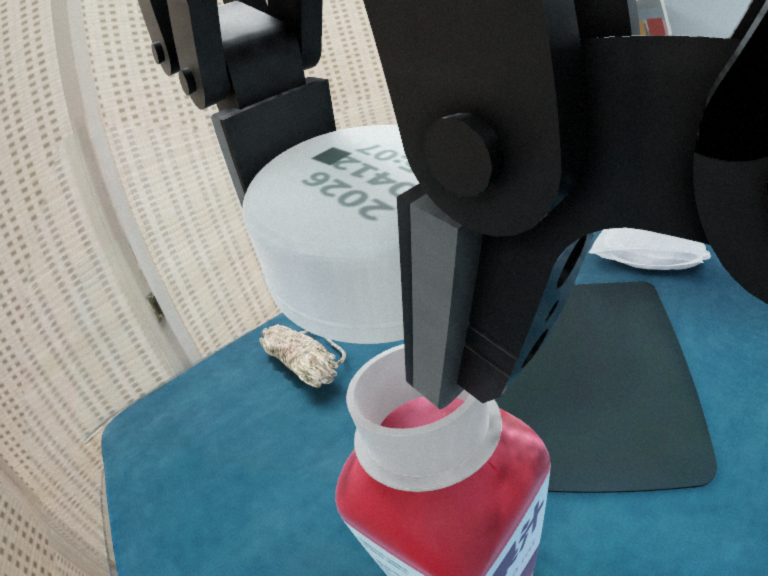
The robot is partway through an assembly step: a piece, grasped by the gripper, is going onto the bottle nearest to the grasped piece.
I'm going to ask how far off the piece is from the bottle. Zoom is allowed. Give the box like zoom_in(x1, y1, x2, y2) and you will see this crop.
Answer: zoom_in(170, 116, 630, 576)
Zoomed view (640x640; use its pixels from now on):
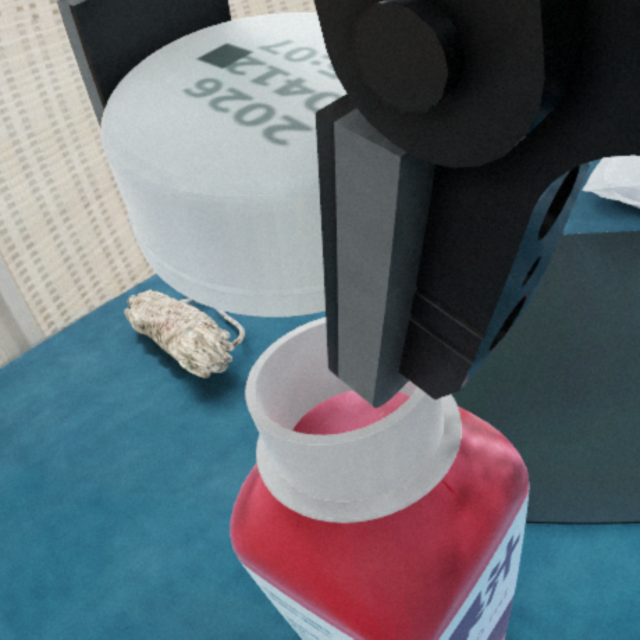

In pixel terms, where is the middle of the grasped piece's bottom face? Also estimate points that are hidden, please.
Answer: (285, 189)

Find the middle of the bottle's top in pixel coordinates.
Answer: (338, 368)

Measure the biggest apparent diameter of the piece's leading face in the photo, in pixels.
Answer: 305 px

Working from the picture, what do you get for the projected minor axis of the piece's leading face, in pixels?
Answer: 210 px

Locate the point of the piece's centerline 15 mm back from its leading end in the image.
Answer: (273, 90)

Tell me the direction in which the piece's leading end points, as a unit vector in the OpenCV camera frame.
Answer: [0.07, 0.68, 0.73]

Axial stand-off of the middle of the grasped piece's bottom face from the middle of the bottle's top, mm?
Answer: 35.5 mm

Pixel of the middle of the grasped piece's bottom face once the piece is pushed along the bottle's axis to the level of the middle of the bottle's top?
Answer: (343, 387)

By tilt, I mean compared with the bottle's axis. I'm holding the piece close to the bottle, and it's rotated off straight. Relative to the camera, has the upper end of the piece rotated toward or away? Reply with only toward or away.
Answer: toward

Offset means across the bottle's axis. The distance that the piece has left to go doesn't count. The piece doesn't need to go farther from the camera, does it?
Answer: Yes, it does.

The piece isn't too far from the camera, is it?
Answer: No, it isn't.

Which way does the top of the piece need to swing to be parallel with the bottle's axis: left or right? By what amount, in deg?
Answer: left, 7.0°

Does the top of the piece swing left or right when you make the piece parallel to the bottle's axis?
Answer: left
